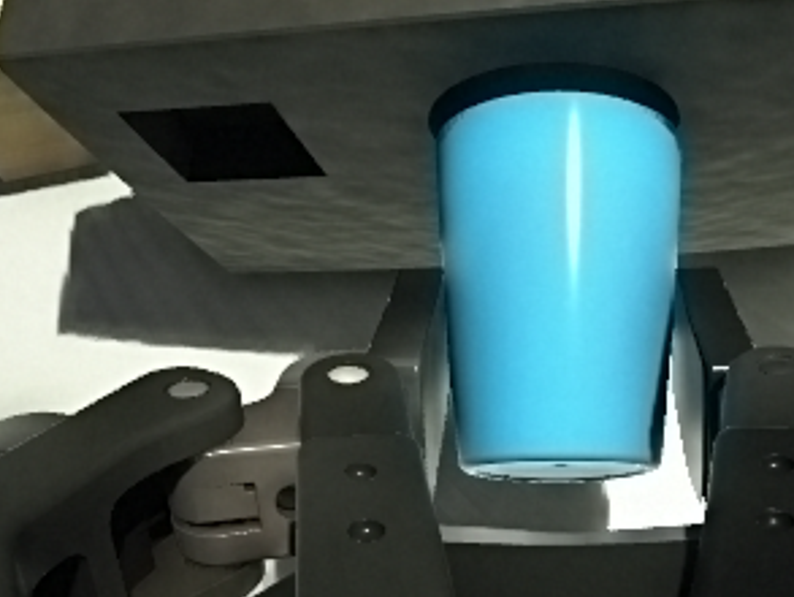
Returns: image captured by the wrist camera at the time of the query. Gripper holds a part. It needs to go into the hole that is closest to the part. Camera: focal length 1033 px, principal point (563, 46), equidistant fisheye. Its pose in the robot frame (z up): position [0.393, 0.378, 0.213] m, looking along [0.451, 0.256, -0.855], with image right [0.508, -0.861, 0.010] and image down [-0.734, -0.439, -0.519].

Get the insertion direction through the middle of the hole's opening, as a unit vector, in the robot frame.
[0.85, 0.52, 0.00]

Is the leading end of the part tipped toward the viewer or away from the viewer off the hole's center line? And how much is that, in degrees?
1° toward

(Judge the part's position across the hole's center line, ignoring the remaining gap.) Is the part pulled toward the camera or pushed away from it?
pushed

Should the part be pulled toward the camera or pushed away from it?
pulled

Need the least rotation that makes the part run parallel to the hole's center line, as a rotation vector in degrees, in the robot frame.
[0, 1, 1]

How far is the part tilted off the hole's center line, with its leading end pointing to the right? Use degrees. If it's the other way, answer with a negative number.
+1

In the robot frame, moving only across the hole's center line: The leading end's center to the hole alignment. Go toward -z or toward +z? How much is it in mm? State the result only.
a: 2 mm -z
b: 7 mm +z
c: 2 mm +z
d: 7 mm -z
c

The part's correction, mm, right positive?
-1 mm
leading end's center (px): (558, 147)
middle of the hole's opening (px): (554, 125)
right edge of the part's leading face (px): (680, 145)
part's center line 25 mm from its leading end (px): (559, 291)
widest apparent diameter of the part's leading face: 245 px
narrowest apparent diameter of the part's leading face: 104 px
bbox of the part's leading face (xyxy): [436, 89, 681, 193]
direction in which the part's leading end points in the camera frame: [-0.01, -0.86, 0.51]
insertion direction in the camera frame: [-0.02, -0.85, 0.52]
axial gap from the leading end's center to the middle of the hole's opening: 3 mm
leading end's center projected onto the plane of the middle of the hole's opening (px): (558, 131)
